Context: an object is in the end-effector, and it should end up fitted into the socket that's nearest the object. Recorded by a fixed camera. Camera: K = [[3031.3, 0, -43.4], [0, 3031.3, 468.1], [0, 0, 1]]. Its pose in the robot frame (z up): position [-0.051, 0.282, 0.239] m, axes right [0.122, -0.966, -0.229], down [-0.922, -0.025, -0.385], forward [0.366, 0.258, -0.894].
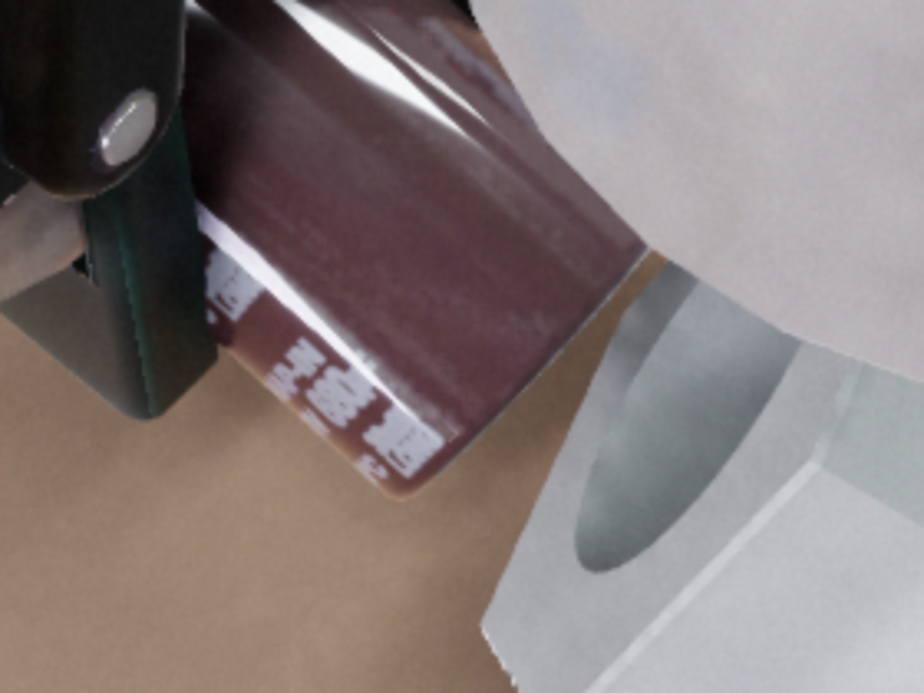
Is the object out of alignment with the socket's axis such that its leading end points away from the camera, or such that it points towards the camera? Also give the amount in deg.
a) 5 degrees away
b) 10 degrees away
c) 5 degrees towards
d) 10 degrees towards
d
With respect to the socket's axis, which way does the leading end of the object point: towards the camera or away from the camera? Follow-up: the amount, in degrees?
Towards, 10 degrees
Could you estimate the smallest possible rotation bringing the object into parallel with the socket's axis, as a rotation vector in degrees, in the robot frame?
[2, -8, 13]
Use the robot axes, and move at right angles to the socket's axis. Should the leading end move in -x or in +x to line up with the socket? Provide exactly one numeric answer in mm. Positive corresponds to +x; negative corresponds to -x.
-2.2
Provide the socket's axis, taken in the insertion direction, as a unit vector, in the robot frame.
[-0.32, -0.82, -0.47]
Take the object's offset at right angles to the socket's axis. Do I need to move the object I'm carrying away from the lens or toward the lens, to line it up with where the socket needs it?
I need to move it toward the lens.
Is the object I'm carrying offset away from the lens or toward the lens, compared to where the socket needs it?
It's offset away from the lens.
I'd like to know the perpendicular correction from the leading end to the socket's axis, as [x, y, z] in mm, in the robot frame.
[-2.2, -5.4, 11.1]
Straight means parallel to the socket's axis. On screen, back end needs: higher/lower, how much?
Lower, 11°
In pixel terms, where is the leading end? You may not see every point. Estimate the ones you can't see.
(539, 358)
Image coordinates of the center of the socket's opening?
(703, 377)
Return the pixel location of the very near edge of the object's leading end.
(553, 361)
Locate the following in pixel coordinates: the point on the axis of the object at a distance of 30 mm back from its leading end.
(231, 81)
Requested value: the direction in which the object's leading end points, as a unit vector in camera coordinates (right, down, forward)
[0.74, 0.68, -0.06]
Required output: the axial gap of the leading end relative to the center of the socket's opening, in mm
7.7 mm
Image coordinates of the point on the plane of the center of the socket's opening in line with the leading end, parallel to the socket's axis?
(628, 411)
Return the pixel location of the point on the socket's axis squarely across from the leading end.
(608, 321)
